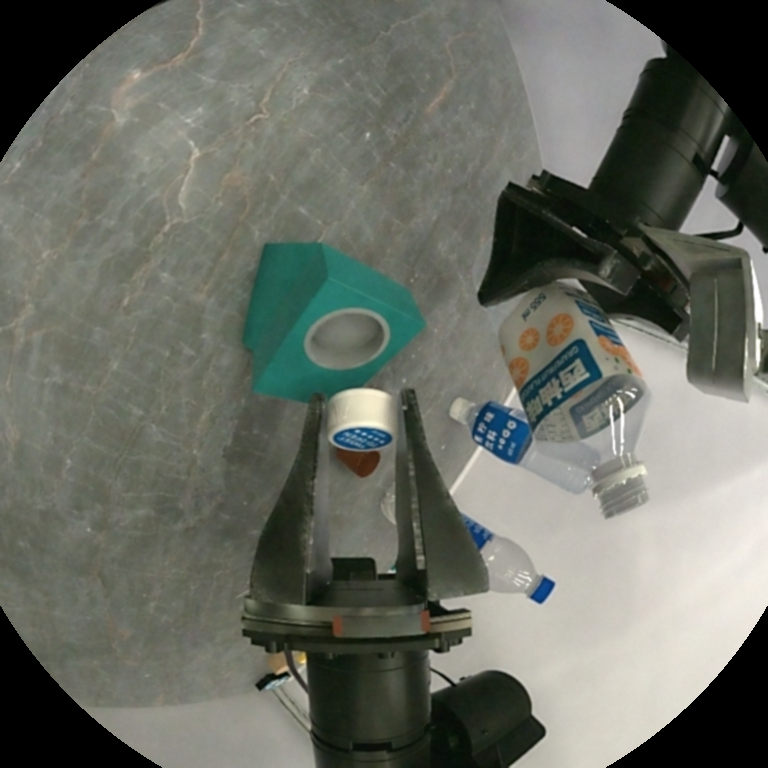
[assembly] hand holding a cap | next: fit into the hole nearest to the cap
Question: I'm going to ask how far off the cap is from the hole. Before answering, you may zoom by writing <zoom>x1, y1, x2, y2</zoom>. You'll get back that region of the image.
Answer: <zoom>240, 300, 450, 510</zoom>
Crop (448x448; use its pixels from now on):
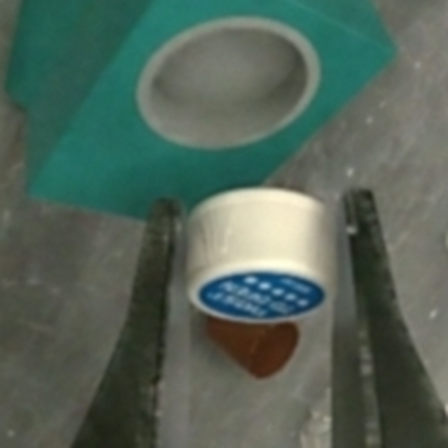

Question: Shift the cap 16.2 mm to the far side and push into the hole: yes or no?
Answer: No. That move goes the wrong way. Swing the cap's back end 13° right, pivoting on its leading end. Move the cap 16.2 mm to the near side. Then slide it straight in.

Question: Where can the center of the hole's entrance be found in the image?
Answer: x=229, y=89

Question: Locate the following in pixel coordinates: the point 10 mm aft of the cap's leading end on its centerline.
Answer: x=261, y=271

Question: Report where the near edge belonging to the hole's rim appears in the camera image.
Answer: x=216, y=30

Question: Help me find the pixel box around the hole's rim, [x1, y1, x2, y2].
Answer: [149, 27, 308, 141]

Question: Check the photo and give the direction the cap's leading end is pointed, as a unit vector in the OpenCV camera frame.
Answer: [-0.03, -0.84, 0.54]

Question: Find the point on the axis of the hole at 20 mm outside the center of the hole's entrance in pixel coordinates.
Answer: x=248, y=164

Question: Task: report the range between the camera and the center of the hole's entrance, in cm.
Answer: 13.6 cm

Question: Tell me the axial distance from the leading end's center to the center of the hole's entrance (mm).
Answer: 24.6 mm

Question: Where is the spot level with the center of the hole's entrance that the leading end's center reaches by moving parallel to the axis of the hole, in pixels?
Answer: x=239, y=136

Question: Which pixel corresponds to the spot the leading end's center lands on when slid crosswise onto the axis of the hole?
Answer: x=253, y=183

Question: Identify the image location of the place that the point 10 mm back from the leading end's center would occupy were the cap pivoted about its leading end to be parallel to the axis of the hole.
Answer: x=272, y=269
